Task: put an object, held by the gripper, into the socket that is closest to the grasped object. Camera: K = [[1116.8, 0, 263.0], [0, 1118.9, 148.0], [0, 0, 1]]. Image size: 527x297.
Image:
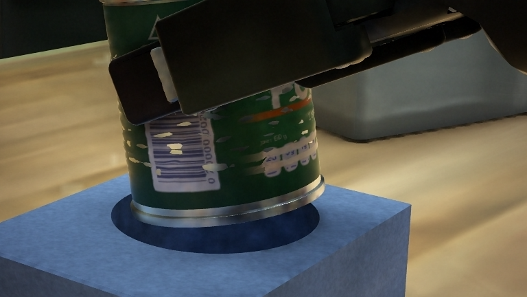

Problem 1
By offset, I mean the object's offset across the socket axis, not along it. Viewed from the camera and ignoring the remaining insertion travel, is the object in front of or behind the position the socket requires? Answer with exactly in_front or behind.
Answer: in_front
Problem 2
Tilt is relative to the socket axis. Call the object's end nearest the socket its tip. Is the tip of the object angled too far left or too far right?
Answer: Too far right
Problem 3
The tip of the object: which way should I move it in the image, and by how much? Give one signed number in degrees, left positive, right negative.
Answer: 8°
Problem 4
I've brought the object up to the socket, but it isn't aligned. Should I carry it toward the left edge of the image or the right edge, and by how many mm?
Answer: The left edge, 4.3 mm
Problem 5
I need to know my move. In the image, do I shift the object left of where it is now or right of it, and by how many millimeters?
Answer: Left of it, 4.3 mm
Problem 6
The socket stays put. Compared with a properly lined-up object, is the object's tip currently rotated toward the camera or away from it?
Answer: The tip is rotated 5° toward the camera.
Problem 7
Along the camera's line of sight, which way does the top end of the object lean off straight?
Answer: Away from the camera
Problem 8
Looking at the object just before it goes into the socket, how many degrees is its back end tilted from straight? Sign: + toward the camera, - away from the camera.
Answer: -5°
